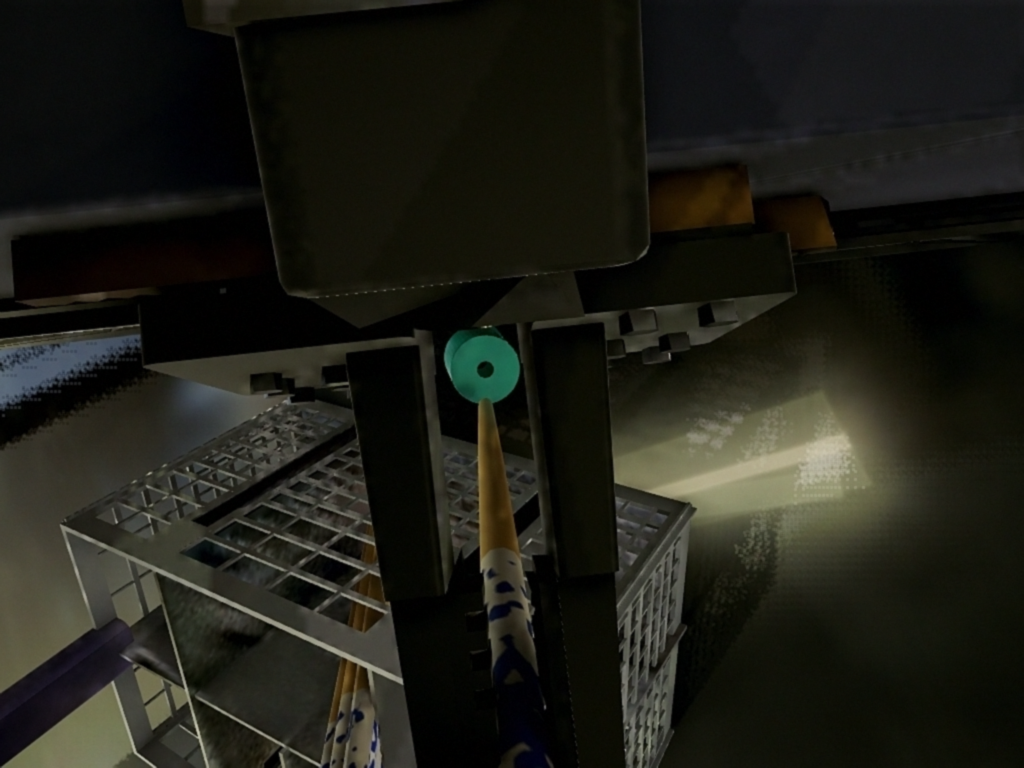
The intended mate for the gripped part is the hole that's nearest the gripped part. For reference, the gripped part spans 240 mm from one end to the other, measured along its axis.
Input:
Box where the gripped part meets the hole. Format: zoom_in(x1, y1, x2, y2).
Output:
zoom_in(420, 350, 540, 470)
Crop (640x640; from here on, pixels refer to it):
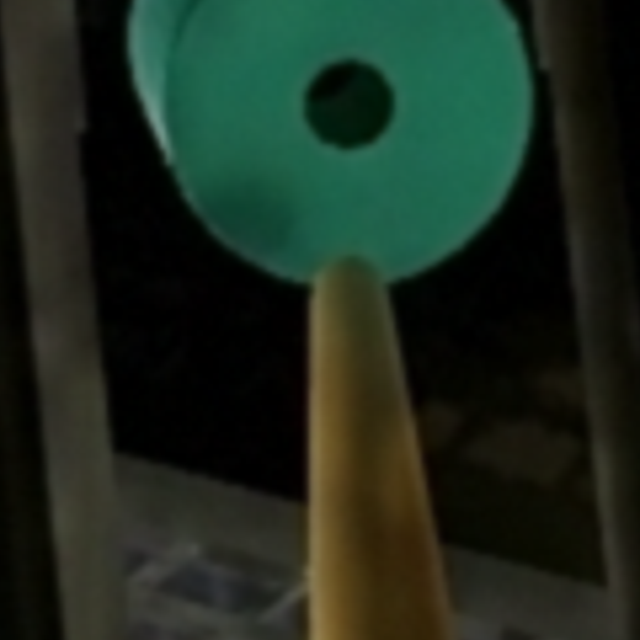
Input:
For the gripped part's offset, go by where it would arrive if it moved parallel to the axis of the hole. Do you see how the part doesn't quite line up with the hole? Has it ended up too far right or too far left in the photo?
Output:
It's ended up too far left.
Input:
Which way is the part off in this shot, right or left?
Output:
It's off to the left.
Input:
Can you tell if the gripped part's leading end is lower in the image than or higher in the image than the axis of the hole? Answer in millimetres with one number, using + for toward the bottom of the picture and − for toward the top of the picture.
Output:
9.6
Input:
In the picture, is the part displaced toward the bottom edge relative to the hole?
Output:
Yes
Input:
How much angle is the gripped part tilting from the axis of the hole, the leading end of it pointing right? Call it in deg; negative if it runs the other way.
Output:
5
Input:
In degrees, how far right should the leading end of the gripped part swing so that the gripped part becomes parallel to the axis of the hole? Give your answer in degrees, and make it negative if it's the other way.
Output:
-5
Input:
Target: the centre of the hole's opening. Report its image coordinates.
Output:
[349, 105]
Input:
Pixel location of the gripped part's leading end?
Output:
[348, 289]
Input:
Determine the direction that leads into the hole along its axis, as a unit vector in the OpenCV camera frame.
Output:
[-0.14, -0.16, 0.98]
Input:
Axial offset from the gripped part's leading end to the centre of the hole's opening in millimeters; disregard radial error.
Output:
Can't tell exactly when looking along the axis: probably 0 to 26 mm. A look from the side would settle it.
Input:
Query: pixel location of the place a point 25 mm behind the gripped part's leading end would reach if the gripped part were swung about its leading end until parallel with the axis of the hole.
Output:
[395, 369]
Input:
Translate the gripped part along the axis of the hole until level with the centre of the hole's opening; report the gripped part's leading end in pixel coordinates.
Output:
[325, 249]
